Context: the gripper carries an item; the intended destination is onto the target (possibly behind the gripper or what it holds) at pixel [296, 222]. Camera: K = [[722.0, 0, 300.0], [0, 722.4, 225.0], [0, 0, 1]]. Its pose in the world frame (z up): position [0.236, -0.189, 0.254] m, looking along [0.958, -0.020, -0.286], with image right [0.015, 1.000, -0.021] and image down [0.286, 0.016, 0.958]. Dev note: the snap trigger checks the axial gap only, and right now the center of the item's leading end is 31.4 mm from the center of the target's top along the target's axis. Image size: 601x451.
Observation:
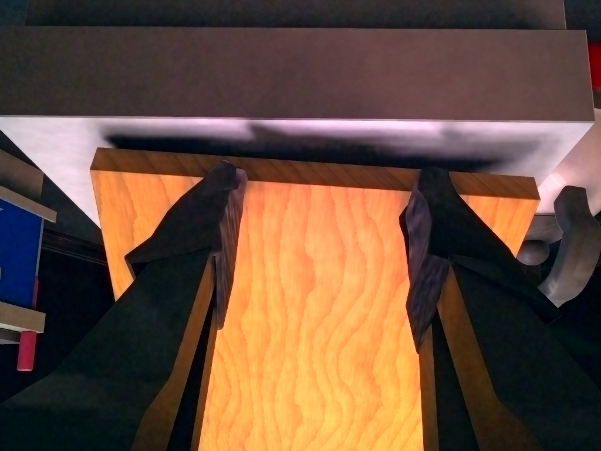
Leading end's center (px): (298, 335)
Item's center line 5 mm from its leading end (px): (297, 351)
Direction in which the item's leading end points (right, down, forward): [0.03, -0.72, 0.69]
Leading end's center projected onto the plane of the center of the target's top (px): (300, 222)
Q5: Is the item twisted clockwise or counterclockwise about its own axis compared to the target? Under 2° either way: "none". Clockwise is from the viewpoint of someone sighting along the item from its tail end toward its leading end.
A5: Clockwise
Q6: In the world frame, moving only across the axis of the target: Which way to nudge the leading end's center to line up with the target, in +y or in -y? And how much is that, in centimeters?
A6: -y, 0.1 cm
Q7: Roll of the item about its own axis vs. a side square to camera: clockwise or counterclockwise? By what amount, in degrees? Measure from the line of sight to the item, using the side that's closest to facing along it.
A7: Clockwise, 3°
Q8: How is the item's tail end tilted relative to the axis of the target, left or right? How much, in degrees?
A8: Left, 1°
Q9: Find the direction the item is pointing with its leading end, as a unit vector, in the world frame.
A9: [0.45, 0.00, -0.89]
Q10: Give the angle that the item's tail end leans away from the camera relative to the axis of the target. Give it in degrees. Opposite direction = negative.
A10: -27
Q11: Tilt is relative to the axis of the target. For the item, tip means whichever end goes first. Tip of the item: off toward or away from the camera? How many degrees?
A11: Away, 27°
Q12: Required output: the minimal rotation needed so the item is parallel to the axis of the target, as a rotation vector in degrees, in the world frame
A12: [0, 27, 0]
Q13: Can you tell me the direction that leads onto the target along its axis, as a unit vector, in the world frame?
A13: [0.00, 0.00, -1.00]
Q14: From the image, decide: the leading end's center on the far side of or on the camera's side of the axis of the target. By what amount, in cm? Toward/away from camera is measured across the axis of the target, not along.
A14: Far side, 0.1 cm
